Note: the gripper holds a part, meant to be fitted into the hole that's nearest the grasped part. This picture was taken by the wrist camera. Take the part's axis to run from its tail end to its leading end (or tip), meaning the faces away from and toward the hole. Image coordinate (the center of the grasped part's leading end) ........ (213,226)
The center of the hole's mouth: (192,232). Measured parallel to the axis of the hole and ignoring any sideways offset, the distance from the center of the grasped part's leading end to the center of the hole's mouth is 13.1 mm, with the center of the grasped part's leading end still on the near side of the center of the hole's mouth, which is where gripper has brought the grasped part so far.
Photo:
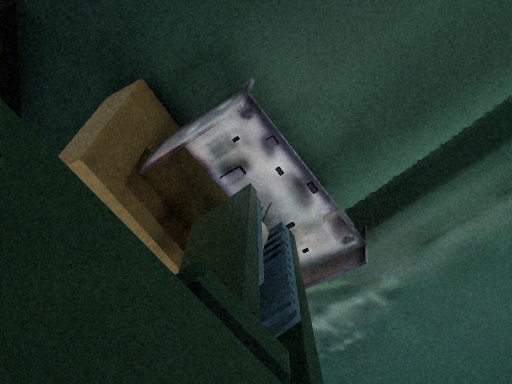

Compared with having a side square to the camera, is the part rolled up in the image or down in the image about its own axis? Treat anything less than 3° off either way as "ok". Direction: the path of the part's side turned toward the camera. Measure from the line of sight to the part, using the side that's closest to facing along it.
Down
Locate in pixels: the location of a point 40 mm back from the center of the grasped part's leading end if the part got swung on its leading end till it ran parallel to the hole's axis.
(309,193)
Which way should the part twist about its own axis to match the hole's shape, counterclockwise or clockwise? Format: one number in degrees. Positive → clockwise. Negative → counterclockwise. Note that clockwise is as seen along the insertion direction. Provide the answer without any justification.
-4
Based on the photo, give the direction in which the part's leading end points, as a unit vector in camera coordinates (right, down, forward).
[-0.78, 0.44, 0.45]
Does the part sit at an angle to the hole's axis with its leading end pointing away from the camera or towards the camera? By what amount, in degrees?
0°
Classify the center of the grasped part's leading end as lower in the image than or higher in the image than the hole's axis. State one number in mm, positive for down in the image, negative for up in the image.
0
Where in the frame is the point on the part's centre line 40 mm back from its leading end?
(302,177)
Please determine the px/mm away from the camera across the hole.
1.5
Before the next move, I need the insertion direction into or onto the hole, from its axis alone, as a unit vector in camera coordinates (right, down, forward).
[-0.84, 0.30, 0.46]
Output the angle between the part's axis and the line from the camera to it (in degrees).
57°
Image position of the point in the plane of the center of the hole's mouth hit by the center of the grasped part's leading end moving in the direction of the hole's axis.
(185,235)
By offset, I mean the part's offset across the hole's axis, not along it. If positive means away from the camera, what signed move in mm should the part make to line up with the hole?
+5 mm
